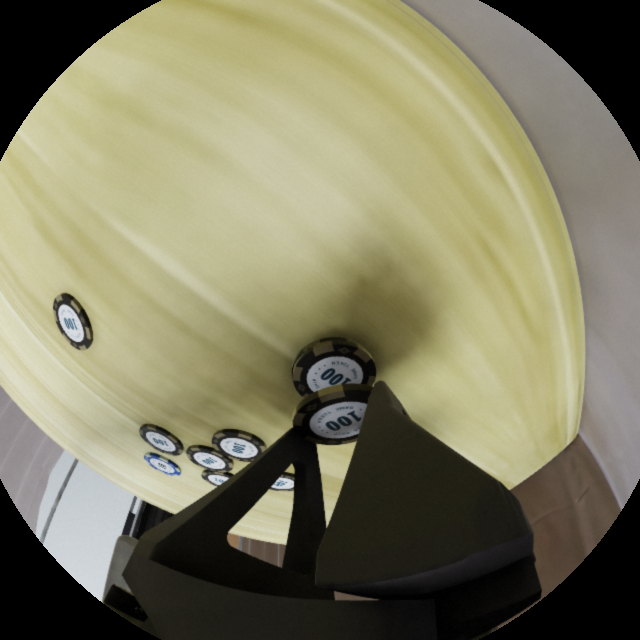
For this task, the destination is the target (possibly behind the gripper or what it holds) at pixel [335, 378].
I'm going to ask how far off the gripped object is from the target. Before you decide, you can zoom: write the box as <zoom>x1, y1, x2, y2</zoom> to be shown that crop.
<zoom>260, 250, 440, 430</zoom>
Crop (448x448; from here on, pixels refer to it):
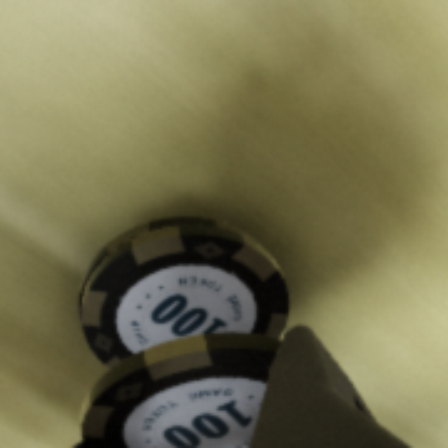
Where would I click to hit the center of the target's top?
(186,321)
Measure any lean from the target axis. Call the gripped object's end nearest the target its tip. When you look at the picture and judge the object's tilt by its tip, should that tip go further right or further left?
The tip should go further right.
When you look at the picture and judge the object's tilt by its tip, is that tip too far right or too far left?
The tip is too far left.
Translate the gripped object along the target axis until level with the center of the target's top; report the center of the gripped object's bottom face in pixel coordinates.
(191,322)
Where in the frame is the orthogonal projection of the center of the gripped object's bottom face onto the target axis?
(198,411)
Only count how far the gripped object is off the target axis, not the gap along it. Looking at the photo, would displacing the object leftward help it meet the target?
Yes
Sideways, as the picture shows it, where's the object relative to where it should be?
Too far right
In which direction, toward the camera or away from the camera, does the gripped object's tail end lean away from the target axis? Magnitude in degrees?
4.6° away
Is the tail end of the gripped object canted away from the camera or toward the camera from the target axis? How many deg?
4.6° away
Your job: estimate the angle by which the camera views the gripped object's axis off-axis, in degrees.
56.3
